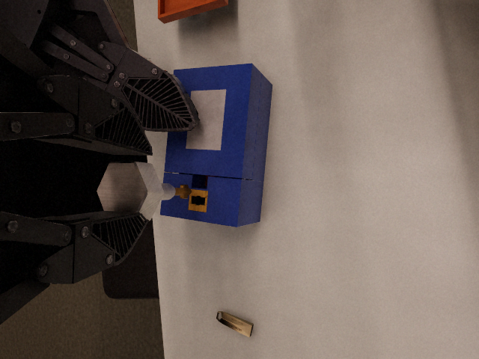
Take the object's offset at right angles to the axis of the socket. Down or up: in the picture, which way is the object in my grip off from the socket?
up
